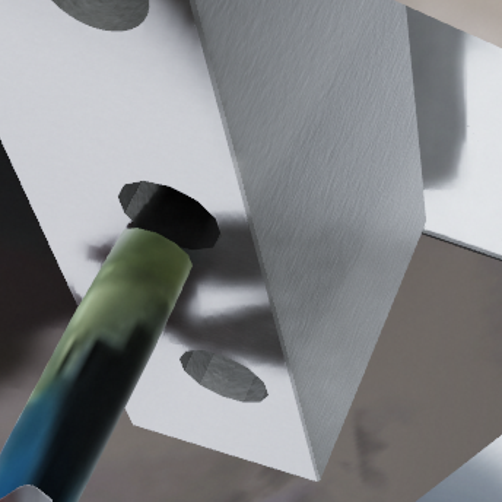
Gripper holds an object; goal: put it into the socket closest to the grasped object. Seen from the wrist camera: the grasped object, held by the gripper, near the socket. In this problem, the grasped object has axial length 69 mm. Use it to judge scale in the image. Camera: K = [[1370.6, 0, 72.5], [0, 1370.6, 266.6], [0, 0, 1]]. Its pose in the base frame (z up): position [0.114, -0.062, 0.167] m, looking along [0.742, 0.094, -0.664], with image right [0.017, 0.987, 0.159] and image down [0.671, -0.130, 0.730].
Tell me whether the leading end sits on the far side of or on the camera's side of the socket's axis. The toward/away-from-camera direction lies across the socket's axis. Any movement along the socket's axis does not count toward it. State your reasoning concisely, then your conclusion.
Leading end at (155, 250), socket at (169, 216)
Gap along the axis ≈ 1.5 mm
Pushed straight in, it lands at (160, 240)
Its miss has a component of 25.7 px away from the camera
Scale that way ≈ 4.08 px/mm
Offset = 25.7 / 4.08 = 6.3 mm
So: far side
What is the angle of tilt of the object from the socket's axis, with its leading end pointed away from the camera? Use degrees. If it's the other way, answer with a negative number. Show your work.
If it were straight, the object would be seen about 62° from end-on
It's seen about 65° from end-on
Its back end leans 65 - 62 = 3° away from the camera, so its leading end points towards the camera
So: -3
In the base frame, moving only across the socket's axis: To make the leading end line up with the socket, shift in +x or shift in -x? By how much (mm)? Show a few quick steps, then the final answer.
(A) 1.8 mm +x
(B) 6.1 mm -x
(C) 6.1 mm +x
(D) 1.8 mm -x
Move right ≈ -0.5 mm, along [0.29, 0.81, 0.51]
Move away from the camera ≈ -6.3 mm, along [0.94, -0.13, -0.32]
x: -0.5 × 0.29 + -6.3 × 0.94 = -6.1 mm
So: B
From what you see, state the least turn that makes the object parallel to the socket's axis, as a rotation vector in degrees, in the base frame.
[-1, -3, -2]
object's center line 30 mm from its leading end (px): (44, 464)
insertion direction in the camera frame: [0.43, -0.79, 0.44]
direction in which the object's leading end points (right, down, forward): [0.44, -0.81, 0.39]
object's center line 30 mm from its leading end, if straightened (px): (47, 461)
